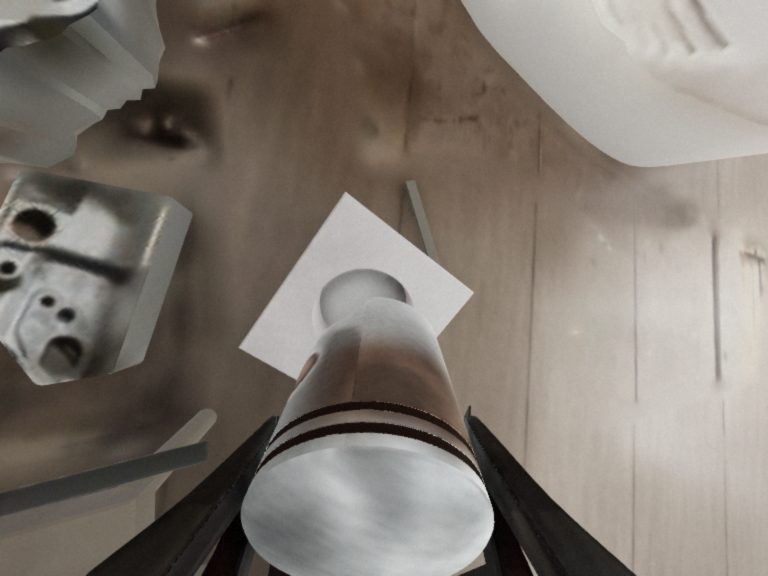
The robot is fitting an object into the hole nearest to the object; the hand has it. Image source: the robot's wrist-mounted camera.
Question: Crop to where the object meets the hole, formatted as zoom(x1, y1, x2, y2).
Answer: zoom(160, 150, 570, 560)
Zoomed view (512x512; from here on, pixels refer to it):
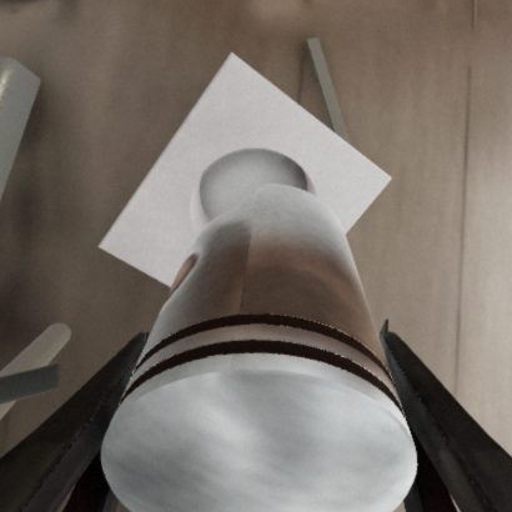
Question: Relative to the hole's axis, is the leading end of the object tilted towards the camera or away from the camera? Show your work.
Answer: Leading end at x=270, y=252
50 mm back along its center line: x=265, y=363
If it were straight, that would be at x=282, y=343
The difference has a component of 20.3 px away from the camera
At about 3.0 px/mm, that's 20.3 / 3.0 = 6.8 mm
Its back end leans asin(6.8 / 50) = 8° that way, so its leading end points towards the camera
=> towards
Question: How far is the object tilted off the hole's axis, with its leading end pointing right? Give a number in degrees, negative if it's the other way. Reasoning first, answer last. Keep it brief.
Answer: Leading end at x=270, y=252
50 mm back along its center line: x=265, y=363
If it were straight, that would be at x=282, y=343
The difference has a component of 18.6 px left
At about 3.66 px/mm, that's 18.6 / 3.66 = 5.1 mm
Its back end leans asin(5.1 / 50) = 6° that way, so its leading end points right
=> 6
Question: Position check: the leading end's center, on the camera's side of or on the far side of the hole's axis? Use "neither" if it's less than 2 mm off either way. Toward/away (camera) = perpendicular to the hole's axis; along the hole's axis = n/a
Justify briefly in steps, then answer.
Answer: Leading end at x=270, y=252, hole at x=255, y=211
Gap along the axis ≈ 37.3 mm
Pushed straight in, it lands at x=266, y=218
Its miss has a component of 7.8 px away from the camera
Scale that way ≈ 1.74 px/mm
Offset = 7.8 / 1.74 = 4.5 mm
=> far side
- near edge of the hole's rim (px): x=249, y=148
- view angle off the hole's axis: 21°
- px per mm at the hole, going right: 1.9
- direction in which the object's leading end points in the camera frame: [0.01, -0.38, 0.92]
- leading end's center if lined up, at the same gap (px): x=256, y=243
